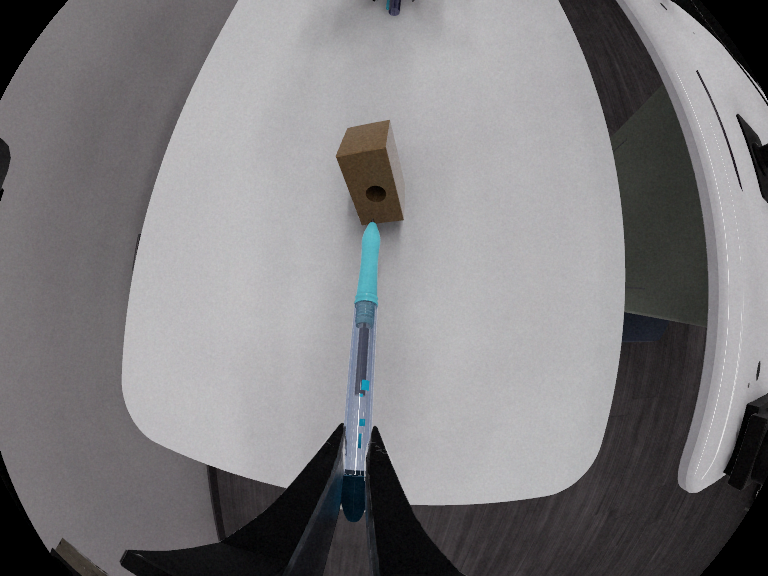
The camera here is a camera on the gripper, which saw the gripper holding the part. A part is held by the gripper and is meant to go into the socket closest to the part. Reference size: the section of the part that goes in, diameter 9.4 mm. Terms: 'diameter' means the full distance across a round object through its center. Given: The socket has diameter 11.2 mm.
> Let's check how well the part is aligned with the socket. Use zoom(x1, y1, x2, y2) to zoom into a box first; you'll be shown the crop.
zoom(290, 150, 410, 270)
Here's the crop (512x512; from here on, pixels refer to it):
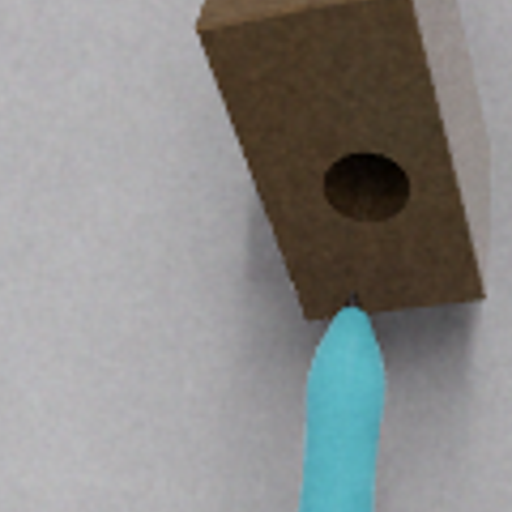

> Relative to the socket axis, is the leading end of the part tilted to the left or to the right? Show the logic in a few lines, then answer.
Leading end at (354, 292)
20 mm back along its center line: (344, 408)
If it were straight, that would be at (337, 404)
The difference has a component of 7.0 px to the right
At about 8.52 px/mm, that's 7.0 / 8.52 = 0.8 mm
Its rear end leans asin(0.8 / 20) = 2° that way, so its leading end points to the left
=> Left

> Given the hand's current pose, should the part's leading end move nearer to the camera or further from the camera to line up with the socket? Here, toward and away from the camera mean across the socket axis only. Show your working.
Leading end at (354, 292), socket at (366, 188)
Gap along the axis ≈ 9.5 mm
Pushed straight in, it lands at (361, 245)
Its miss has a component of 57.7 px further from the camera
Scale that way ≈ 5.94 px/mm
Offset = 57.7 / 5.94 = 9.7 mm
=> Nearer

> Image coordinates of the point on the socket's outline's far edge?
(361, 221)

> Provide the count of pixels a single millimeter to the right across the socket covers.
7.8

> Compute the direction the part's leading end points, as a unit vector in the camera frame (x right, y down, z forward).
[0.03, -0.83, 0.55]
